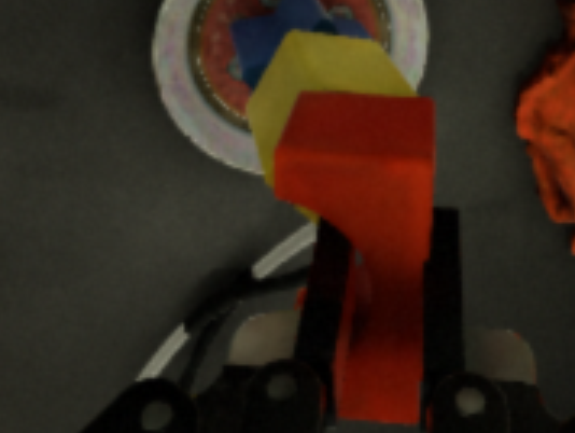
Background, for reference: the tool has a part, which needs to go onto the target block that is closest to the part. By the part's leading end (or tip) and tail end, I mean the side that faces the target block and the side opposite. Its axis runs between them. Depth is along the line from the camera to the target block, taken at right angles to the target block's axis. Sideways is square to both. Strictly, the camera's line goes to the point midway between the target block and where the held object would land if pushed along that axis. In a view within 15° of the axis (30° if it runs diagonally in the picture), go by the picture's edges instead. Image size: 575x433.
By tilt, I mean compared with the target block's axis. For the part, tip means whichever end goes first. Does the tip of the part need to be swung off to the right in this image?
No.
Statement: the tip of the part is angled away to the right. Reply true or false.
true
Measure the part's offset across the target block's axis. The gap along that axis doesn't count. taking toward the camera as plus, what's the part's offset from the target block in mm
-8 mm
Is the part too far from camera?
Yes
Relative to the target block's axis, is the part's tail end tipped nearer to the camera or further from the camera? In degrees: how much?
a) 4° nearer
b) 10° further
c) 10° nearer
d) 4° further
c
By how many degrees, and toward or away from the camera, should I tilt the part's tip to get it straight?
10 degrees, toward the camera.
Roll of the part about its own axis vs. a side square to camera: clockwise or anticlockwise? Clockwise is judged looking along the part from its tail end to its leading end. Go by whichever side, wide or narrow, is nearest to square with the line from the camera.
Anticlockwise
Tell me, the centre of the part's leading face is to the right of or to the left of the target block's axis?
Left
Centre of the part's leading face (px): (362, 216)
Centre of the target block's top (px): (354, 163)
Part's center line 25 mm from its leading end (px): (352, 282)
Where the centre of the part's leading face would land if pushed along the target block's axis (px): (353, 195)
